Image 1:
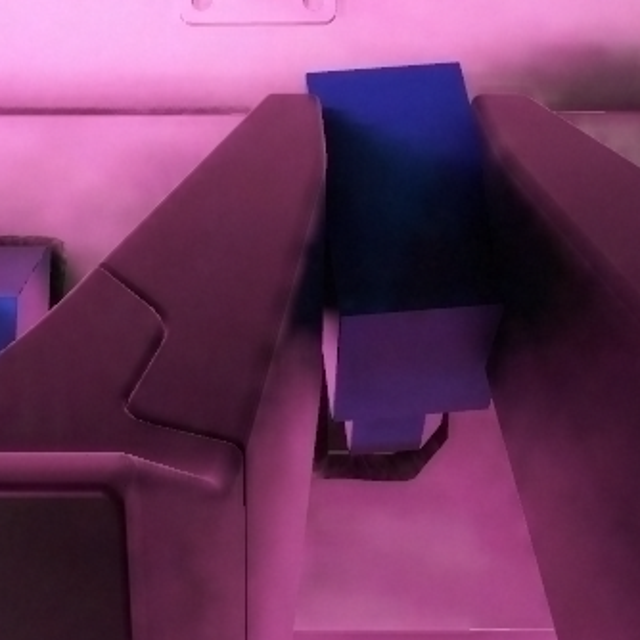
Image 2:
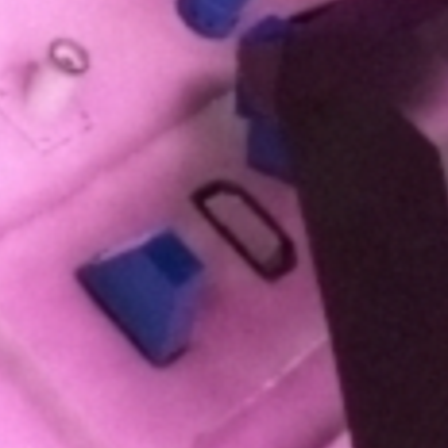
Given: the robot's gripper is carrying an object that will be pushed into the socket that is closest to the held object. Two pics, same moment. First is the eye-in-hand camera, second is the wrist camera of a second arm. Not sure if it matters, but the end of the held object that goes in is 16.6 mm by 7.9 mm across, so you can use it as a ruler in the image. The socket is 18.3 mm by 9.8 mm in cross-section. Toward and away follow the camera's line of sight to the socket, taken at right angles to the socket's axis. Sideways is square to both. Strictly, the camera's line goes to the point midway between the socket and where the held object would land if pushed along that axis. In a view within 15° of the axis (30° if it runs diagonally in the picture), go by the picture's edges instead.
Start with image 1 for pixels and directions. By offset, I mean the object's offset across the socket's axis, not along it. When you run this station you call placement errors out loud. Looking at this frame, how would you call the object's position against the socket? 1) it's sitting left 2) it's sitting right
1
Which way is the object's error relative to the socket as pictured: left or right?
Left
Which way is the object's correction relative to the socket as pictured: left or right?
Right
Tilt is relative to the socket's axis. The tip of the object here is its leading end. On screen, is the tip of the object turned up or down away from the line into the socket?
down
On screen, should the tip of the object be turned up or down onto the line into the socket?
up
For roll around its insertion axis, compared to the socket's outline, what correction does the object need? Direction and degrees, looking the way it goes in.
Clockwise 5.0°
